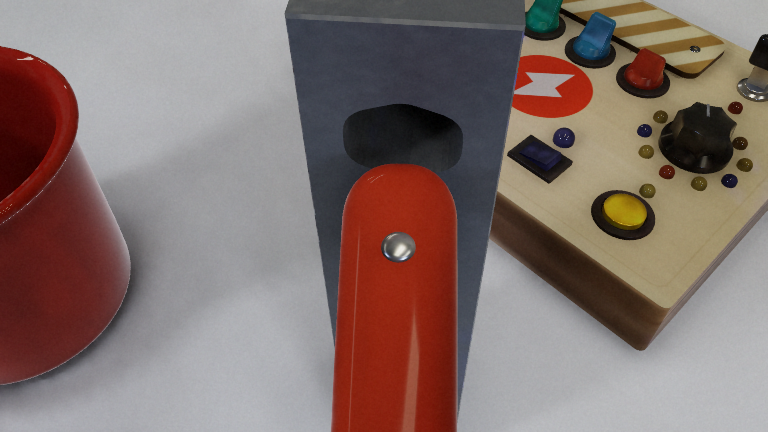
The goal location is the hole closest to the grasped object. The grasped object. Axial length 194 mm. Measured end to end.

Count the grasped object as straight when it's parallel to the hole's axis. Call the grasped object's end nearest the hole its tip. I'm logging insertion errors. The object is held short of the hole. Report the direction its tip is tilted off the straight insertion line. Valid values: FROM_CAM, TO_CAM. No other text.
TO_CAM
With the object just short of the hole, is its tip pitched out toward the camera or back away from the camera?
Out toward the camera
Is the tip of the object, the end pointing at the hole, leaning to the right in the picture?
No
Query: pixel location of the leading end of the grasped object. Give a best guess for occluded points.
(401, 169)
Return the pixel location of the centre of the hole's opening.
(402, 141)
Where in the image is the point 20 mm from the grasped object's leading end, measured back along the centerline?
(398, 282)
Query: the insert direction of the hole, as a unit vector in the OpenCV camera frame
[0.11, -0.77, 0.63]
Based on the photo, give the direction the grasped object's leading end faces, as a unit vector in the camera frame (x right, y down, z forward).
[0.04, -0.87, 0.49]
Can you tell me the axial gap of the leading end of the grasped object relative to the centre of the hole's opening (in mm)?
6.7 mm
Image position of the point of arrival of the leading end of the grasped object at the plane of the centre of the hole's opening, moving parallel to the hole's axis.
(404, 140)
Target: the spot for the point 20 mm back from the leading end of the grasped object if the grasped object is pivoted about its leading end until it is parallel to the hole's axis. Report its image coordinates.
(387, 270)
